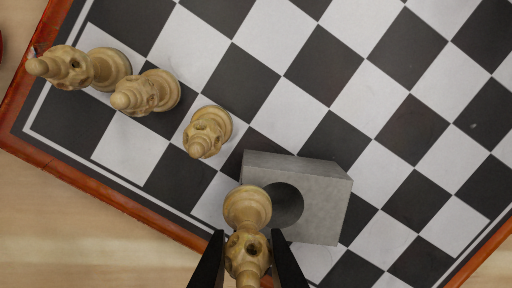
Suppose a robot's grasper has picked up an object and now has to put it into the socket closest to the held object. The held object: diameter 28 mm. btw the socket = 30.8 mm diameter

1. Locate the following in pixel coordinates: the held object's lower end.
(247, 204)
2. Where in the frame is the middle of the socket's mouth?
(278, 206)
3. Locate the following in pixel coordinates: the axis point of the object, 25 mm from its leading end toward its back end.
(247, 231)
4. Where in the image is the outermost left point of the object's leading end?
(224, 206)
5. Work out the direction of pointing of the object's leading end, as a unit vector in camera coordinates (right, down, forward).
[-0.02, -0.33, 0.95]
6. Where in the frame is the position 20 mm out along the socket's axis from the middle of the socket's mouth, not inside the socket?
(283, 223)
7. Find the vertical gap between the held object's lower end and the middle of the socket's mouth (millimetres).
3.9
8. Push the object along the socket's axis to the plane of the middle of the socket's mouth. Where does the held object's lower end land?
(247, 201)
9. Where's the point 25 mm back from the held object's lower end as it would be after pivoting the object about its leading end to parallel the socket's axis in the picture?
(247, 227)
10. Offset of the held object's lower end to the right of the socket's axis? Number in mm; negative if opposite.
-18.2
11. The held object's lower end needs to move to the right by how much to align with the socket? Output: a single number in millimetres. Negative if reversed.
18.2
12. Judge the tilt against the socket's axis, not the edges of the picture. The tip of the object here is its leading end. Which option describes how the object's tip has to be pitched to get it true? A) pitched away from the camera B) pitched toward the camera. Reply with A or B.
A
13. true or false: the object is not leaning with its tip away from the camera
true
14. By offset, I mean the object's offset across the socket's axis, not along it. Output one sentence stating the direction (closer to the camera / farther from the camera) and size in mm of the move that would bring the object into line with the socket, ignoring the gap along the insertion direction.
Move it 5.7 mm farther from the camera.
